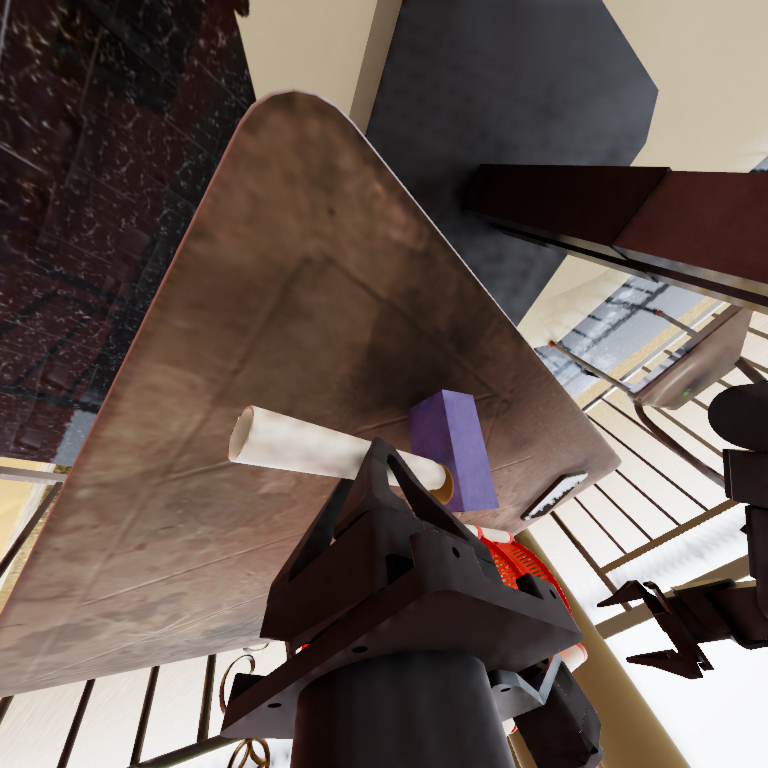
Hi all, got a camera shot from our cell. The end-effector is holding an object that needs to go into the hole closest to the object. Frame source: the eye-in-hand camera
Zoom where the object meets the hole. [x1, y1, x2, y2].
[340, 400, 480, 540]
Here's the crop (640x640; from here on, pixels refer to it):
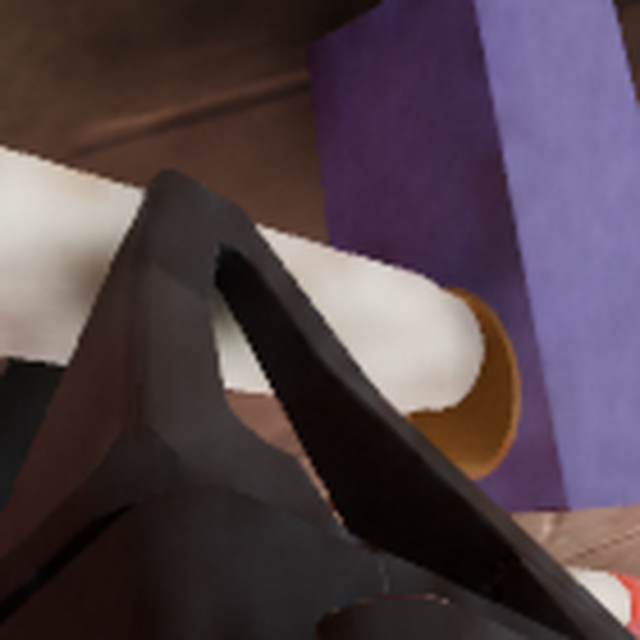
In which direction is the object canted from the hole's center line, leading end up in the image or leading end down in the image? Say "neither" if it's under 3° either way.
Down
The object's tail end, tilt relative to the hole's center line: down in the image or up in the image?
Up
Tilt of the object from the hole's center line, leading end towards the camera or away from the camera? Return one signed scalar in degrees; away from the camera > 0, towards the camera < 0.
16.2
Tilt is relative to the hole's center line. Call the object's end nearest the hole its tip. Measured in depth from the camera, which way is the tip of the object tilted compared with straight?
Away from the camera
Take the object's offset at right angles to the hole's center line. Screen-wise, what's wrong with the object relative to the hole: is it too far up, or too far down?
It's too far up on the screen.
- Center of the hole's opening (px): (455, 381)
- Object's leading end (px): (436, 349)
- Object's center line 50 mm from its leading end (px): (239, 304)
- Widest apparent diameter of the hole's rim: 177 px
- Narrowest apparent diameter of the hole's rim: 110 px
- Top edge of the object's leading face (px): (436, 291)
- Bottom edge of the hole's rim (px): (462, 471)
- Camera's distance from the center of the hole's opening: 22.7 cm
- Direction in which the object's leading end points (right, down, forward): [0.69, 0.35, 0.64]
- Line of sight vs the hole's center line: 48.9°
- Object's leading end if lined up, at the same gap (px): (435, 381)
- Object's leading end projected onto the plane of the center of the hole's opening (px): (456, 349)
